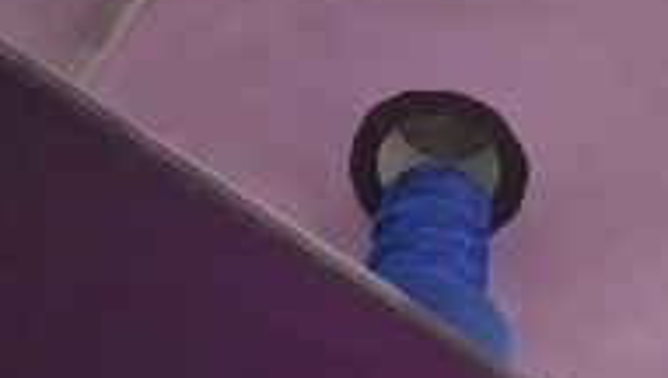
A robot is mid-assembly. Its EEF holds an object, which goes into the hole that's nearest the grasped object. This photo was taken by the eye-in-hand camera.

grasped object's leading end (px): (433, 215)
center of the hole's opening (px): (438, 170)
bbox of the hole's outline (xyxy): [377, 115, 500, 224]
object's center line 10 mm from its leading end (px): (426, 282)
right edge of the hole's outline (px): (499, 181)
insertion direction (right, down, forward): [0.10, -0.54, 0.84]
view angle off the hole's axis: 28°
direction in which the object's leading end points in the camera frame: [0.07, -0.51, 0.86]
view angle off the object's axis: 27°
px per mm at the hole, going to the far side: 12.4
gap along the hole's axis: 1.1 mm
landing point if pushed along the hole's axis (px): (434, 207)

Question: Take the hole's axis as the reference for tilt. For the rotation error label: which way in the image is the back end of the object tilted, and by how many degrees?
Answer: Right, 2°

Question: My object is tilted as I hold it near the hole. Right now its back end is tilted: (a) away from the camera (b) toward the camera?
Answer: b

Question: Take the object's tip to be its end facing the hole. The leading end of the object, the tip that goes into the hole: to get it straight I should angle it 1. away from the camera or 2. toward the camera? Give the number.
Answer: 2

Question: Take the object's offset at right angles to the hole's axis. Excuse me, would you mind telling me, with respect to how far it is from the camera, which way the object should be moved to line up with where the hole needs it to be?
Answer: Nearer the camera

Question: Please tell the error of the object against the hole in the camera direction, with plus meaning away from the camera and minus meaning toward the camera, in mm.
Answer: +3.0 mm
